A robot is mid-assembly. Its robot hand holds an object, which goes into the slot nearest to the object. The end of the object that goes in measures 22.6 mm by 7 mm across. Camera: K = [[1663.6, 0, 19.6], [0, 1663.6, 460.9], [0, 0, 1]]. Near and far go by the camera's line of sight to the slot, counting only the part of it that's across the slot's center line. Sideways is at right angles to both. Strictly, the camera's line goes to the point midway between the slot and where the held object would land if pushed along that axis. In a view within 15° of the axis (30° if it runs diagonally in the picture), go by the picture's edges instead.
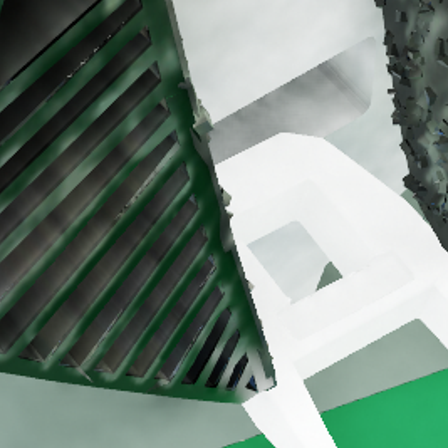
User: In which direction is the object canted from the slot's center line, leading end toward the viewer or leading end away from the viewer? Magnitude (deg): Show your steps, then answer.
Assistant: If it were straight, the object would be seen about 59° from end-on
It's seen about 66° from end-on
Its tail end leans 66 - 59 = 7° away from the viewer, so its leading end points toward the viewer
Answer: 7 degrees toward
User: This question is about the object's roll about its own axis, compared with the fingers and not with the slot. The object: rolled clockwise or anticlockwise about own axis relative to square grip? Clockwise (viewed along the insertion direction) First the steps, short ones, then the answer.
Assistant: Across its leading end, its midline runs from (161, 207) to (291, 142)
Square in the fingers, that would run from (160, 213) to (292, 136)
So it's rolled about 8° clockwise
Answer: Clockwise
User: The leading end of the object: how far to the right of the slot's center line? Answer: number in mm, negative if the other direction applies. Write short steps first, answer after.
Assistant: Leading end at (227, 174), slot at (256, 139)
Gap along the axis ≈ 2.0 mm
Pushed straight in, it lands at (215, 160)
Its miss has a component of 45.1 px to the left
Scale that way ≈ 11.03 px/mm
Offset = 45.1 / 11.03 = 4.1 mm
Answer: -4.1
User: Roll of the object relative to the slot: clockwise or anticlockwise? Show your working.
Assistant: Across its leading end, its midline runs from (161, 207) to (291, 142)
Matched to the slot, that would run from (160, 212) to (292, 136)
So it's rolled about 7° clockwise
Answer: Clockwise
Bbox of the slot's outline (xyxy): [131, 31, 377, 242]
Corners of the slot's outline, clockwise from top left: (131, 169), (377, 31), (370, 110), (139, 242)
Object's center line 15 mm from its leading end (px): (322, 295)
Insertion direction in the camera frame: [-0.50, -0.73, 0.46]
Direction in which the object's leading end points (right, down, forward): [-0.52, -0.78, 0.35]
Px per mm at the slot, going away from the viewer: 5.6
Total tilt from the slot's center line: 7 degrees
